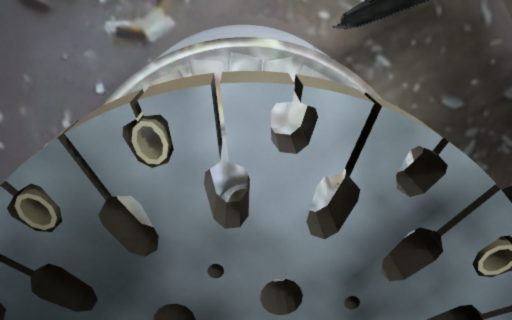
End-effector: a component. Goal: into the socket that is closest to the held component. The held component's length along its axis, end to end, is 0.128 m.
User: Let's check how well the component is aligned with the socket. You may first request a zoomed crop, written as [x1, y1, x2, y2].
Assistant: [140, 120, 310, 290]
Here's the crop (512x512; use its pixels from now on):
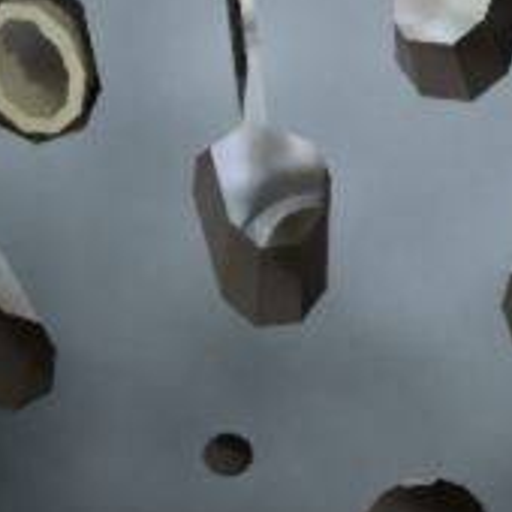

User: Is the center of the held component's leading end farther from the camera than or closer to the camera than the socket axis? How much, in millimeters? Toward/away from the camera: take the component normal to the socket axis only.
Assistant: 5 mm closer

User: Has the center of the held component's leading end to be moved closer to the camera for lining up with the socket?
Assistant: No

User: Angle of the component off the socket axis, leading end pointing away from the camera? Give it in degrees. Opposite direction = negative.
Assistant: -1.1
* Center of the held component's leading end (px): (316, 254)
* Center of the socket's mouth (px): (318, 283)
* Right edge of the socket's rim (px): (417, 280)
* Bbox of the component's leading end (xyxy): [263, 205, 369, 302]
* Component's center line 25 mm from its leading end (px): (319, 348)
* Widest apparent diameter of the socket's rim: 198 px
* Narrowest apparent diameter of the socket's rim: 181 px
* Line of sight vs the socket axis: 24.1°
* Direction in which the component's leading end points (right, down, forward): [-0.03, -0.33, 0.94]
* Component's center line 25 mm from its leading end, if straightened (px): (319, 344)
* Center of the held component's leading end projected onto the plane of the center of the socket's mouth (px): (316, 246)
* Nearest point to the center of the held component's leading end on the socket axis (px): (318, 291)
